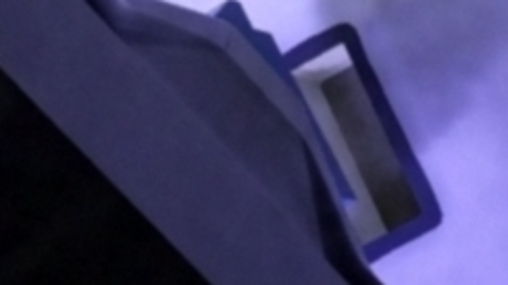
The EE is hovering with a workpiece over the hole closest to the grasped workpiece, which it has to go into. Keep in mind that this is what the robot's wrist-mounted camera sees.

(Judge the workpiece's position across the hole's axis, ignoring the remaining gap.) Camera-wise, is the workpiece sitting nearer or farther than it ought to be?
farther
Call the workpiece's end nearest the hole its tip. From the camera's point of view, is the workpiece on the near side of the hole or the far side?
The far side.
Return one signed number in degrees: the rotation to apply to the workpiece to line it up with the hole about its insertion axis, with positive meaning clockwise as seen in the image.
3
